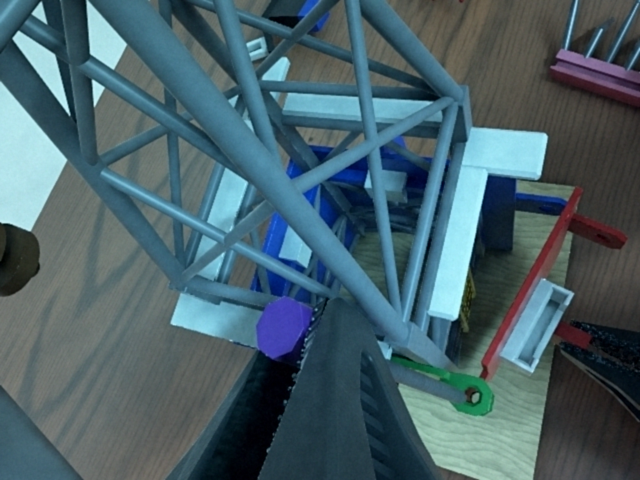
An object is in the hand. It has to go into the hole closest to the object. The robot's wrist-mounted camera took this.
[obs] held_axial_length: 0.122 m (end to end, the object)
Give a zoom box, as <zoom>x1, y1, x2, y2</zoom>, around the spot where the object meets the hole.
<zoom>420, 340, 520, 440</zoom>
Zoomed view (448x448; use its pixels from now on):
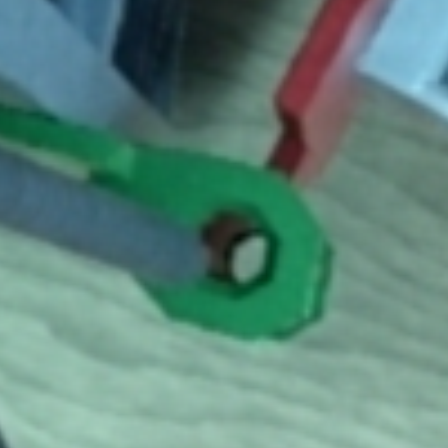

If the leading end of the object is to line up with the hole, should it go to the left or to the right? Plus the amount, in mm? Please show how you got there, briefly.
Leading end at (197, 263), hole at (227, 246)
Gap along the axis ≈ 3.9 mm
Pushed straight in, it lands at (200, 264)
Its miss has a component of 28.4 px to the left
Scale that way ≈ 10.83 px/mm
Offset = 28.4 / 10.83 = 2.6 mm
Final answer: right, 2.6 mm

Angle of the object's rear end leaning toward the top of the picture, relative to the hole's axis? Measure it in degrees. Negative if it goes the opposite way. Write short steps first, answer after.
Leading end at (197, 263)
30 mm back along its center line: (63, 211)
If it were straight, that would be at (172, 253)
The difference has a component of 44.2 px toward the top of the picture
At about 12.52 px/mm, that's 44.2 / 12.52 = 3.5 mm
Its rear end leans asin(3.5 / 30) = 7° that way, so its leading end points toward the bottom of the picture
Final answer: +7

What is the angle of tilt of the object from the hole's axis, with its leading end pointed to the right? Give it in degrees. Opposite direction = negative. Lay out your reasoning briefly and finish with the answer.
Leading end at (197, 263)
30 mm back along its center line: (63, 211)
If it were straight, that would be at (172, 253)
The difference has a component of 108.0 px to the left
At about 12.24 px/mm, that's 108.0 / 12.24 = 8.8 mm
Its rear end leans asin(8.8 / 30) = 17° that way, so its leading end points to the right
Final answer: +17

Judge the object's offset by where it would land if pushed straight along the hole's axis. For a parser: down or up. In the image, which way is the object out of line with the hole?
down

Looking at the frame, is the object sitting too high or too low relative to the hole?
Too low
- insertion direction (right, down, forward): [0.32, 0.31, 0.90]
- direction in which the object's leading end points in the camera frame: [0.58, 0.37, 0.72]
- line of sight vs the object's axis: 22°
